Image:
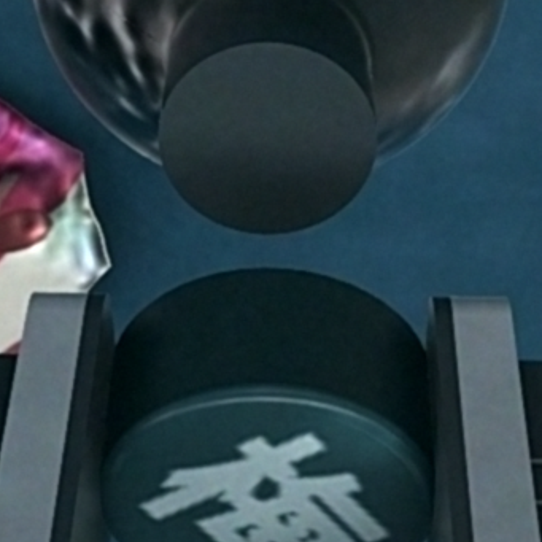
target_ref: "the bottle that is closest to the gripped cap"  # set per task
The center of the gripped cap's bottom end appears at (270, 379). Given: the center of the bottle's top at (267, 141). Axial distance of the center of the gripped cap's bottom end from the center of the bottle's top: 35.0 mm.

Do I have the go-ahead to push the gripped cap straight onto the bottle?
No. Tilt the gripped cap's tail end 12 deg to the near side, pivoting on its leading end. Shift the gripped cap 0.6 mm left and 6.0 mm to the near side. Then push it straight on.
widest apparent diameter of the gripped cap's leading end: 319 px
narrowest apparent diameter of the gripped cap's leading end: 215 px
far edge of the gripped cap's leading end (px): (268, 481)
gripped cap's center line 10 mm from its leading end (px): (268, 465)
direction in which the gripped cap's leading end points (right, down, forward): [0.04, -0.63, 0.78]
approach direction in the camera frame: [0.03, -0.45, 0.89]
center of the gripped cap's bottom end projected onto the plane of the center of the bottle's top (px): (272, 188)
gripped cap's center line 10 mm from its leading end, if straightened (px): (269, 448)
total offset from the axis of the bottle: 6.0 mm
